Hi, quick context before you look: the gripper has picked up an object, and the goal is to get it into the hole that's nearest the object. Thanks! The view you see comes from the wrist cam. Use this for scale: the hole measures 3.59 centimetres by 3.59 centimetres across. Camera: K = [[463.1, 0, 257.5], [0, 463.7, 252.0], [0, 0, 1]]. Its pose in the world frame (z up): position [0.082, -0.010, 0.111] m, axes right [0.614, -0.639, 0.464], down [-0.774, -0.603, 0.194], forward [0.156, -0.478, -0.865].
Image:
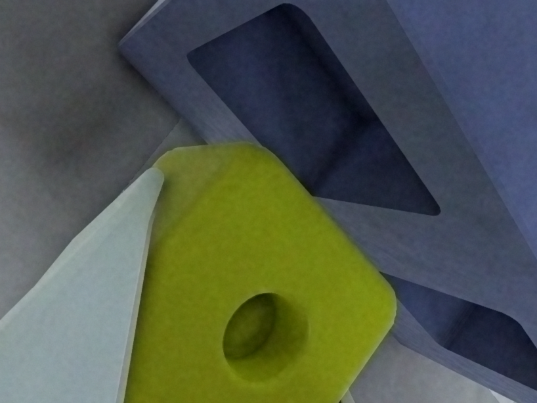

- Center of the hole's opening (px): [302, 129]
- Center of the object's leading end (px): [281, 215]
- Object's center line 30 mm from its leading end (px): [160, 368]
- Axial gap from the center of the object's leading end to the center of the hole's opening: 11.8 mm
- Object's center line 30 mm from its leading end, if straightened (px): [160, 368]
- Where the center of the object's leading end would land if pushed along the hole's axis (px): [325, 160]
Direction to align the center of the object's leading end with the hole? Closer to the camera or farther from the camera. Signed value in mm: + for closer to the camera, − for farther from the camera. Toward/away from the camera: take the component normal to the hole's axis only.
3.7
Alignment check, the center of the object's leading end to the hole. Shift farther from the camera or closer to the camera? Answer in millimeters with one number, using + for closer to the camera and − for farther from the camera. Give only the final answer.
3.7
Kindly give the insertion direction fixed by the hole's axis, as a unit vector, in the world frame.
[1.00, 0.00, 0.00]
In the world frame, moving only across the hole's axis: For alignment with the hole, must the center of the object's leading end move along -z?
No
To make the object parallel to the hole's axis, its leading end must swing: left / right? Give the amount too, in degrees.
0°
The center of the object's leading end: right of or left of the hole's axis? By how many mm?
Right, 6.0 mm
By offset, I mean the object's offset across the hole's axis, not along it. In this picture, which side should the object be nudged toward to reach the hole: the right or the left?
It should be nudged toward the left.
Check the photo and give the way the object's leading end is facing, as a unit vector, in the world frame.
[1.00, -0.01, -0.02]
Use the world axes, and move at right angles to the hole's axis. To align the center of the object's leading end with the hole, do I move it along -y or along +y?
+y
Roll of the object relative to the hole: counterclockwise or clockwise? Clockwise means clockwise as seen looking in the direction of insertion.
Counterclockwise
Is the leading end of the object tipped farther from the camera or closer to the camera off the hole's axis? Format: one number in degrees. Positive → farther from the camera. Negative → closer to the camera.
1
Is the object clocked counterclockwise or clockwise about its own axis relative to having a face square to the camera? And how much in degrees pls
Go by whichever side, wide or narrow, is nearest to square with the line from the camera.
Clockwise, 27°
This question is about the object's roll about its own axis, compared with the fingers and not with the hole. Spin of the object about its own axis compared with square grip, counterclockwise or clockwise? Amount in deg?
0°
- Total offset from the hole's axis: 7.0 mm
